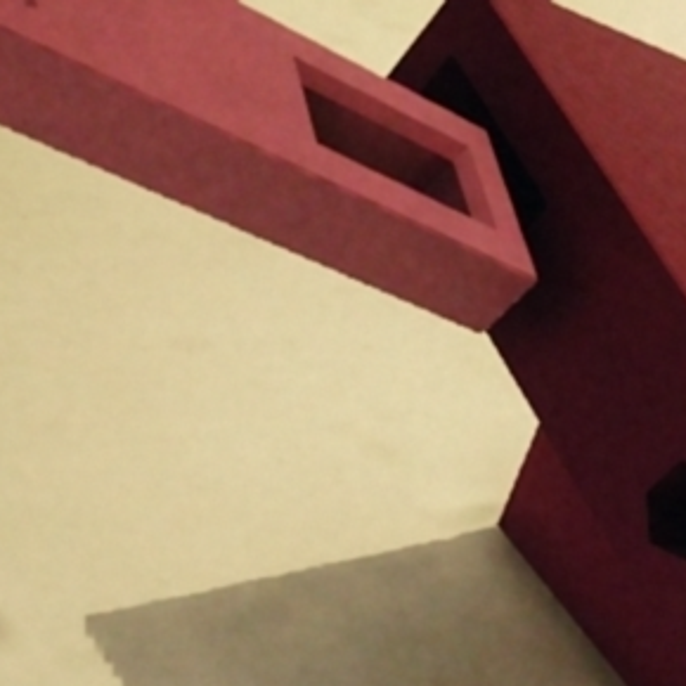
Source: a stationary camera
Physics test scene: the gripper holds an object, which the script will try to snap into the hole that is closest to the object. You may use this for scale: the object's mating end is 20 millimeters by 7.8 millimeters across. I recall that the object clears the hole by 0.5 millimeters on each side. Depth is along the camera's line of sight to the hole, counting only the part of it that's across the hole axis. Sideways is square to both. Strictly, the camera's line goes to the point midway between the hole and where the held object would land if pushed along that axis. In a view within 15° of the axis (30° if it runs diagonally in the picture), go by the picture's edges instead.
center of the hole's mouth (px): (469, 161)
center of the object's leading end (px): (484, 231)
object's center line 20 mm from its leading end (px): (316, 151)
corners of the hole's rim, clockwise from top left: (451, 52), (548, 204), (487, 273), (396, 122)
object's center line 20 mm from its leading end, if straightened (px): (330, 189)
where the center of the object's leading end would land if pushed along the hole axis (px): (510, 239)
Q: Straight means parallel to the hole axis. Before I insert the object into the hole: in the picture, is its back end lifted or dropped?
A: Lifted
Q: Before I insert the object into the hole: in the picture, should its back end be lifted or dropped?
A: Dropped
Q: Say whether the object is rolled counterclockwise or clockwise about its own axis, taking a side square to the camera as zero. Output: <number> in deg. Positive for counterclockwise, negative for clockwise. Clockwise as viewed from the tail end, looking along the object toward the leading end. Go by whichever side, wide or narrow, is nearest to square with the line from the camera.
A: -30
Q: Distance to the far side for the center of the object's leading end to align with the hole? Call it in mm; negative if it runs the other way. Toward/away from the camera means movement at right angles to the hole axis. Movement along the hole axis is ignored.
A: 8.1
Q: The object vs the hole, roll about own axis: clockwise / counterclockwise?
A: clockwise
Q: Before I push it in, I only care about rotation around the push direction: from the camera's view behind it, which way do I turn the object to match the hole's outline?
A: Counterclockwise
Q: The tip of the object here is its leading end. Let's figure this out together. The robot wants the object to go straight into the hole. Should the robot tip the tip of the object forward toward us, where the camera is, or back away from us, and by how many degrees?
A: Back away from us, 11 degrees.
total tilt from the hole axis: 13 degrees
